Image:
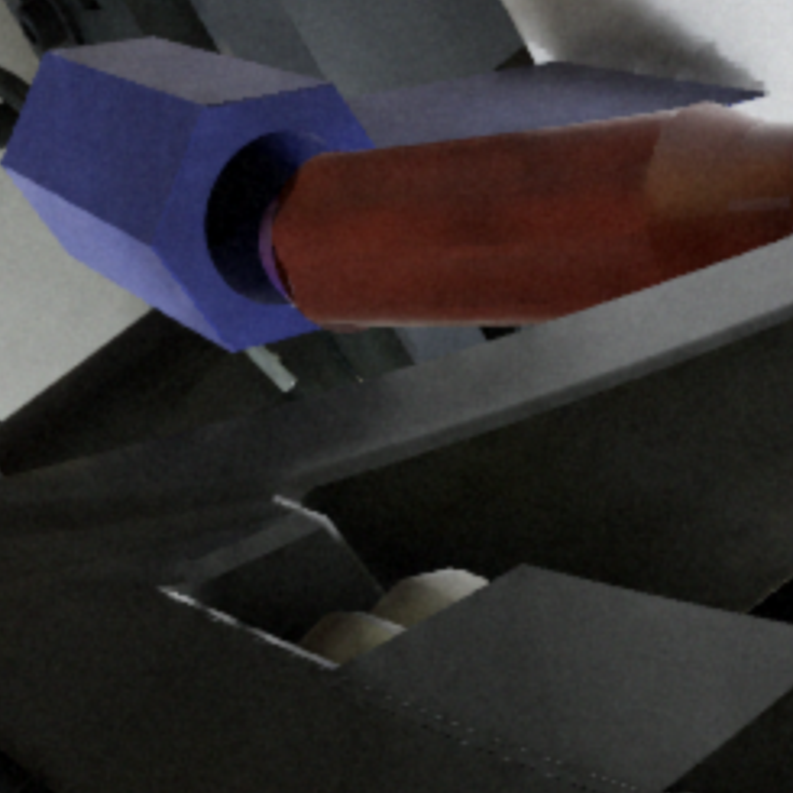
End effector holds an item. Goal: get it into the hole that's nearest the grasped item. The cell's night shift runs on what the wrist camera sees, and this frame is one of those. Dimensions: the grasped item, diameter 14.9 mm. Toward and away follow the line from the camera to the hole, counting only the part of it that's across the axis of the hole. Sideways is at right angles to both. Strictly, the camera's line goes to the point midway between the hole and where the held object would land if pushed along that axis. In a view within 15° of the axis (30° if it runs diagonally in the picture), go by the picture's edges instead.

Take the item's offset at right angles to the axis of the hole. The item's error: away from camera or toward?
Toward the camera.

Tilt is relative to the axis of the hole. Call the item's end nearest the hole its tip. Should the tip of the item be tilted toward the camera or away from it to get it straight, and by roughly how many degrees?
Away from the camera, 3°

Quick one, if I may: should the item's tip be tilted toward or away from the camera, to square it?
Away

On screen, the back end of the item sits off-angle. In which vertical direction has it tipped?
Up

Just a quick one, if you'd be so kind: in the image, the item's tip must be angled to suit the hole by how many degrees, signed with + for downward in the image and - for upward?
-16°

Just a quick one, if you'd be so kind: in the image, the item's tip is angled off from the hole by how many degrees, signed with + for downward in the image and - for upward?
+16°
